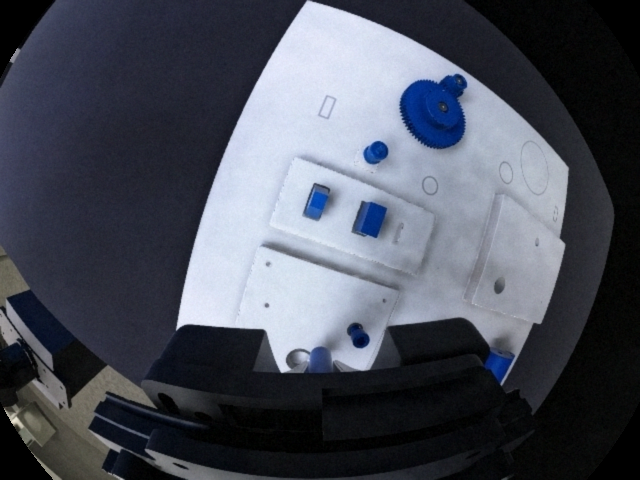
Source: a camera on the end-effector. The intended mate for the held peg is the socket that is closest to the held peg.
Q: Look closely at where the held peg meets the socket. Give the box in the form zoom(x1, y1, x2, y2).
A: zoom(270, 320, 370, 420)
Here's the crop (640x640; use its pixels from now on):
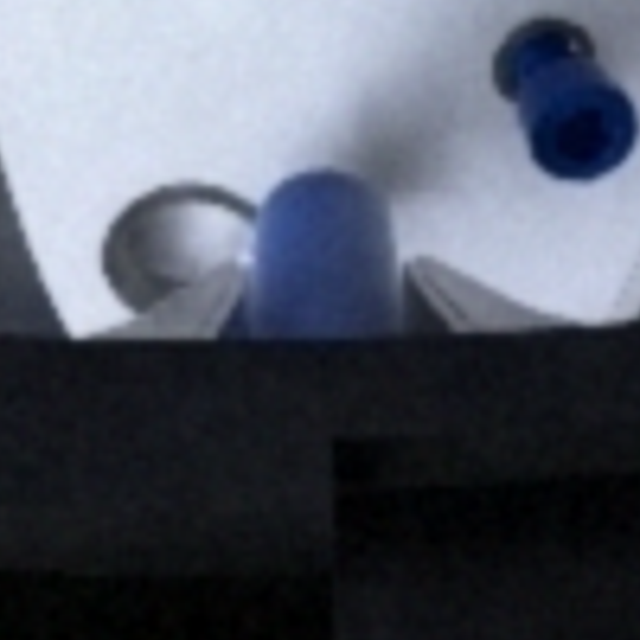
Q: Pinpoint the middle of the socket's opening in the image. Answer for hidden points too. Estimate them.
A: (191,259)
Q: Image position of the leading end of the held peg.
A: (323,230)
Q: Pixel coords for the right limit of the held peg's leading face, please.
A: (391,221)
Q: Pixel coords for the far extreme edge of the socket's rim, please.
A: (201,314)
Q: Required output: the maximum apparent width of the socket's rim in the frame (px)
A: 141 px
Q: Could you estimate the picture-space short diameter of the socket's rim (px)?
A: 112 px
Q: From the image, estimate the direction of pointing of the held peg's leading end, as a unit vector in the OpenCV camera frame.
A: [-0.02, 0.09, 1.00]
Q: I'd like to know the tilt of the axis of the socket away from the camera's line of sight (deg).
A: 33.5°
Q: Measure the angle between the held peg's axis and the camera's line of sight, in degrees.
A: 22.0°
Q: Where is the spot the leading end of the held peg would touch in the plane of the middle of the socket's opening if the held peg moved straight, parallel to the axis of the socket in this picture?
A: (314,190)
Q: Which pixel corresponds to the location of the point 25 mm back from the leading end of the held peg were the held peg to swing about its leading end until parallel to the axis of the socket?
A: (352,356)
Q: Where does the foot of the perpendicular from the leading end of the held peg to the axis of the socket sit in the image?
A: (195,301)
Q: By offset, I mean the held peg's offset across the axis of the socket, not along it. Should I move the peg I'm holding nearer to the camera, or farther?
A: I should move it farther.
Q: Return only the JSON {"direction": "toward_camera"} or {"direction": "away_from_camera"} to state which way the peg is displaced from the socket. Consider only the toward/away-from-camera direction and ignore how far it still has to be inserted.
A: {"direction": "toward_camera"}
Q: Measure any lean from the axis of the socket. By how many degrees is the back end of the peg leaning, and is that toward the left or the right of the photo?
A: 4.4°, toward the left.
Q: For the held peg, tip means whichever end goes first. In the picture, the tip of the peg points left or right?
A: right
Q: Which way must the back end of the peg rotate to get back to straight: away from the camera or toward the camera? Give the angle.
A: Away from the camera, 11.1°
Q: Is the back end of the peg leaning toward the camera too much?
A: Yes
